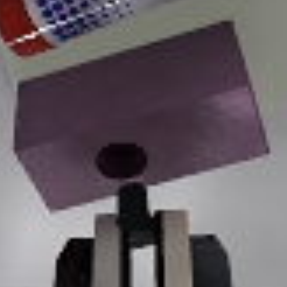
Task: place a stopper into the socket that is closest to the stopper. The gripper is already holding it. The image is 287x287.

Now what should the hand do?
Tilt the stopper's rear end 16.6 degrees nearer to the camera, pivoting on its leading end. Then guide it straight in.
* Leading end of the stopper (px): [131, 187]
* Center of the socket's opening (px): [121, 161]
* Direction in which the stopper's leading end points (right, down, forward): [-0.07, -0.84, 0.54]
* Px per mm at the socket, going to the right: 4.9
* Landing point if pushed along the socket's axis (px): [129, 160]
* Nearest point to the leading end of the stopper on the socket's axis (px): [123, 188]
